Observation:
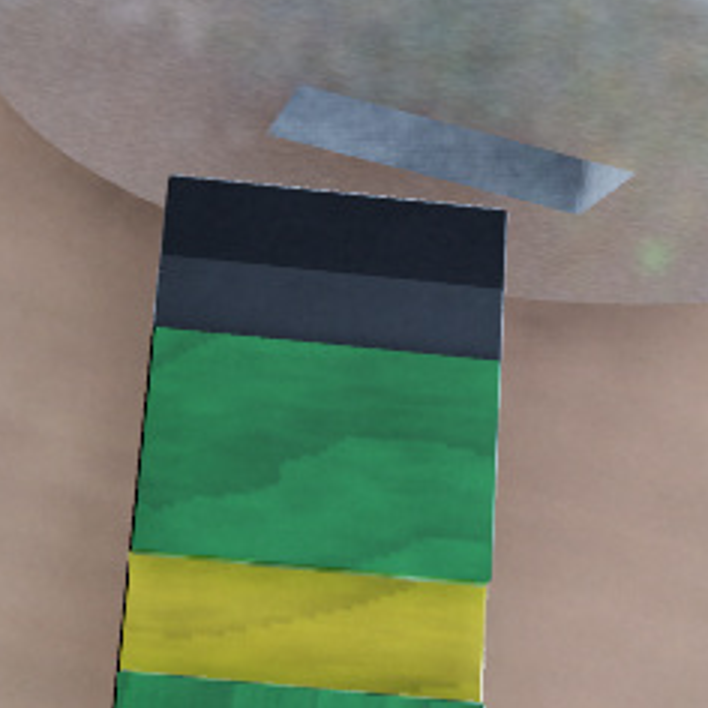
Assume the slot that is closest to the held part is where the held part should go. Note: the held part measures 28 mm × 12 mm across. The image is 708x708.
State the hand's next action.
Tilt the held part's back end 6° to the left, pivoting on its leading end. Turn it 8° clockwise, as seen from its back end. Shift the held part 0.87 cm to the right. Then guide it straight in.

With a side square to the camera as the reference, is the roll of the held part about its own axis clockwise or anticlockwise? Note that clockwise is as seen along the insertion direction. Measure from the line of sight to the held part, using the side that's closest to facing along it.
clockwise
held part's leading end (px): [331, 212]
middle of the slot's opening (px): [446, 153]
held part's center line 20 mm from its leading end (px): [313, 446]
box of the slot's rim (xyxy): [266, 84, 636, 215]
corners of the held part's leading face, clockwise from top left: [168, 172], [508, 207], [482, 250], [164, 217]
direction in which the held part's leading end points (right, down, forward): [0.08, -0.94, 0.33]
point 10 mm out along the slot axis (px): [427, 263]
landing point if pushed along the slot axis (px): [346, 135]
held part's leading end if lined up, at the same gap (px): [433, 230]
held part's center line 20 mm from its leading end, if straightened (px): [287, 442]
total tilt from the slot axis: 6°
